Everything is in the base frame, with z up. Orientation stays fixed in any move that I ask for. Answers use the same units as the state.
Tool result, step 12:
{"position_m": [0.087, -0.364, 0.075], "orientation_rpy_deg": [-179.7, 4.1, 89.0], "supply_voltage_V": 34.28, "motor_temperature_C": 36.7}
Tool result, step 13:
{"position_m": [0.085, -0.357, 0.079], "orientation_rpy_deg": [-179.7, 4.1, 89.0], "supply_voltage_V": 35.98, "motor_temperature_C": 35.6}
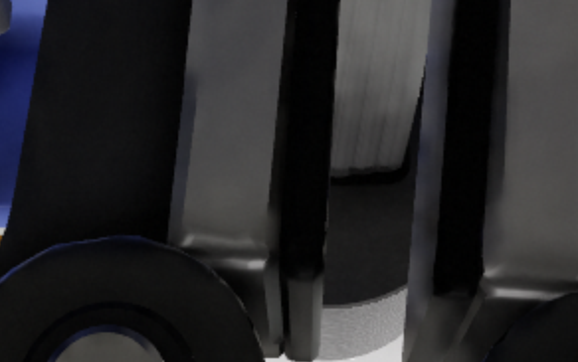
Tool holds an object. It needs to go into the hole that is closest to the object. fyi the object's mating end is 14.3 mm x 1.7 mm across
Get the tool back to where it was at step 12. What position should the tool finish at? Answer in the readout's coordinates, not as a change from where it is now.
[0.087, -0.364, 0.075]
